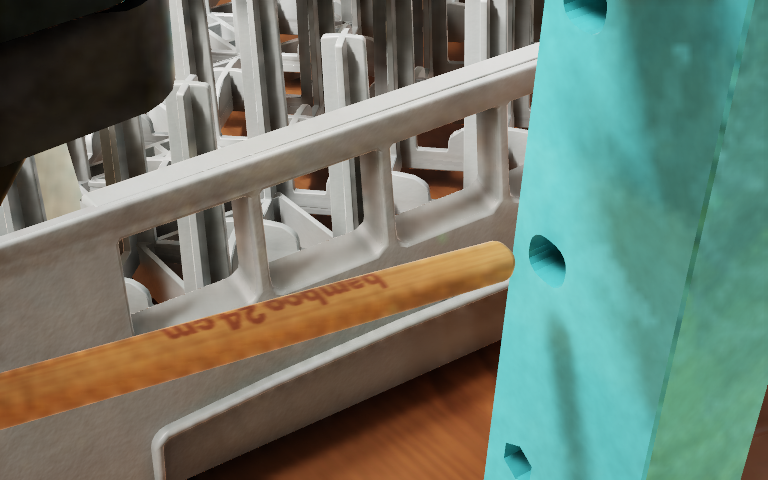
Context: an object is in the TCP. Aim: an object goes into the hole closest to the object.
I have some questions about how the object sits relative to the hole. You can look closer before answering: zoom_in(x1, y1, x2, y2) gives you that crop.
zoom_in(370, 130, 590, 350)
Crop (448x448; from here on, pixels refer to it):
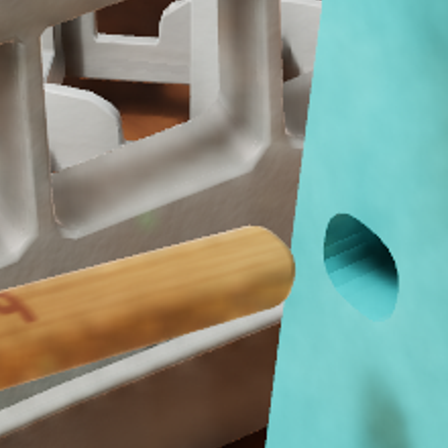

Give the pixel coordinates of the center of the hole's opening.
[360, 267]

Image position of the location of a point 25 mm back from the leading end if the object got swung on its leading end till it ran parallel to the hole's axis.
[47, 362]

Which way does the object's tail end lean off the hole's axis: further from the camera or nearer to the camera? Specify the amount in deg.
nearer, 7.2 degrees

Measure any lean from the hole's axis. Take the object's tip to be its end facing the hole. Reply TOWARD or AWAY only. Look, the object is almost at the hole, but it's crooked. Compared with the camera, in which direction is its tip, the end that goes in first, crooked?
AWAY

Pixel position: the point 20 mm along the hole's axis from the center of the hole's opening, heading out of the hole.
[190, 343]

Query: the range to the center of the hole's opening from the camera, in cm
27.1 cm

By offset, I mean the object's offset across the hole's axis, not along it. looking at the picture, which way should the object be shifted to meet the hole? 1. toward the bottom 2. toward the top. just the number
1

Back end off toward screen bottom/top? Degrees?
Toward screen top, 6.0°

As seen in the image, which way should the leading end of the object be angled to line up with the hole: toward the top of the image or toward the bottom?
top

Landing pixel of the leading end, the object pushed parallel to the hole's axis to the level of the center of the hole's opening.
[363, 223]

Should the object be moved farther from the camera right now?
Yes

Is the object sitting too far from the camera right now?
No

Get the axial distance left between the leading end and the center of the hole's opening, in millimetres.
11 mm

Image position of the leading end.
[273, 263]

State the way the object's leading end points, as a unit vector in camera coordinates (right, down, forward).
[0.79, -0.20, 0.58]
